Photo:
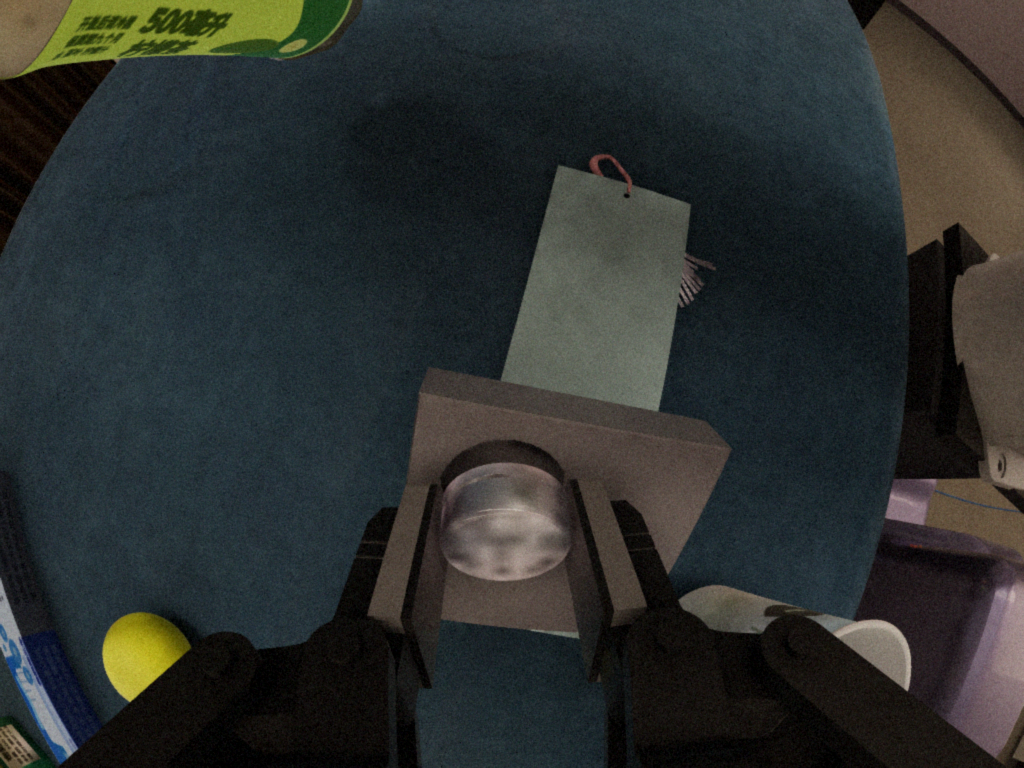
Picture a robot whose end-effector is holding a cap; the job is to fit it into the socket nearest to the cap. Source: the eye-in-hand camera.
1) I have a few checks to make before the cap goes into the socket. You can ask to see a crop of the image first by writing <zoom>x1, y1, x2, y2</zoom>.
<zoom>390, 380, 610, 600</zoom>
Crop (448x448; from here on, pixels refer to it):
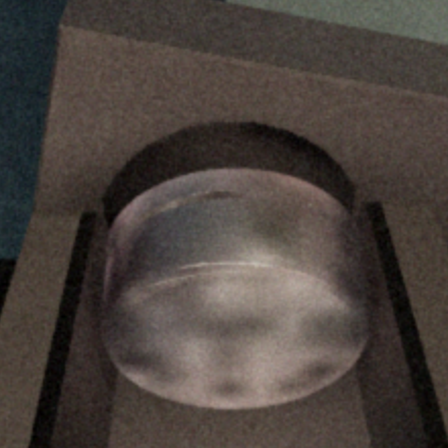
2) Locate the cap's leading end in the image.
(233, 256)
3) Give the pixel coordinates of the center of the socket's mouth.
(230, 239)
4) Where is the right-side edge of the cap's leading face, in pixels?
(360, 250)
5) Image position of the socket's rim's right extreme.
(364, 231)
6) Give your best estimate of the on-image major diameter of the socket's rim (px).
267 px
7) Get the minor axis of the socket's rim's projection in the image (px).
215 px
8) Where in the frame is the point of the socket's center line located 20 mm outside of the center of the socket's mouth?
(236, 360)
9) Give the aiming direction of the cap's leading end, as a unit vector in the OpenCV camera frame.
[-0.03, -0.57, 0.82]
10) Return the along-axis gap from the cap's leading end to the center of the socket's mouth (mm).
4.0 mm
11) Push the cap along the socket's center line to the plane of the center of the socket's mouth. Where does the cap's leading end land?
(232, 235)
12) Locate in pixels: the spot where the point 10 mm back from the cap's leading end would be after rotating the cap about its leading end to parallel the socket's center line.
(236, 315)
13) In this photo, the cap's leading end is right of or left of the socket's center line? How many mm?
right, 0.2 mm
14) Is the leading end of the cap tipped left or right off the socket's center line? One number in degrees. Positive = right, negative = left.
+1
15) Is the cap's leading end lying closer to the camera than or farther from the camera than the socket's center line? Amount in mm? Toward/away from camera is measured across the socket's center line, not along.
closer, 0.5 mm
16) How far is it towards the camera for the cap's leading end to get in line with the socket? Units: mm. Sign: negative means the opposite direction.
-0.5
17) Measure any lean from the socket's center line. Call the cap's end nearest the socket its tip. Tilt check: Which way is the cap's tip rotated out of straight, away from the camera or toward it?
The tip is rotated 13° toward the camera.
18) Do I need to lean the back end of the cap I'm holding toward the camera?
Yes.
